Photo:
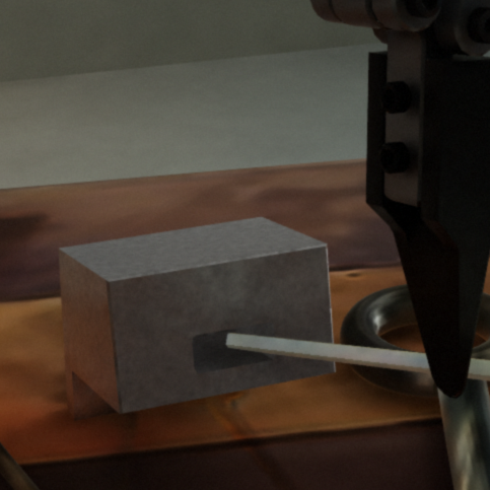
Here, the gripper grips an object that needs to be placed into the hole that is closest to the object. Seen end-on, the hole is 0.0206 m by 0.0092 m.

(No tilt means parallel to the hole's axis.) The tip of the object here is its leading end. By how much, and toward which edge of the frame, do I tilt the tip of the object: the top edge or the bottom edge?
8° toward the top edge
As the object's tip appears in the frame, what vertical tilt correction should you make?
Tip tilted up
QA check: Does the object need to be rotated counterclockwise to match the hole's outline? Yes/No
Yes
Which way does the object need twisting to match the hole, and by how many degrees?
Counterclockwise, 19°
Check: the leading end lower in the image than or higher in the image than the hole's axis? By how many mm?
higher, 2.4 mm
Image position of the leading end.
(240, 342)
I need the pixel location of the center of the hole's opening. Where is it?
(234, 347)
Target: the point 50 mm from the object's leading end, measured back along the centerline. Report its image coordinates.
(371, 357)
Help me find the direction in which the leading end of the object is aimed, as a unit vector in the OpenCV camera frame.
[-0.53, -0.05, 0.84]
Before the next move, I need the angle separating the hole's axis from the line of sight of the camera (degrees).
25 deg
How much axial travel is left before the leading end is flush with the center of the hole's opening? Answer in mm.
4.3 mm
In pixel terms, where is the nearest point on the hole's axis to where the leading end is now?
(241, 351)
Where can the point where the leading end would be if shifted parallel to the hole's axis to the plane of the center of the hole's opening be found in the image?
(233, 337)
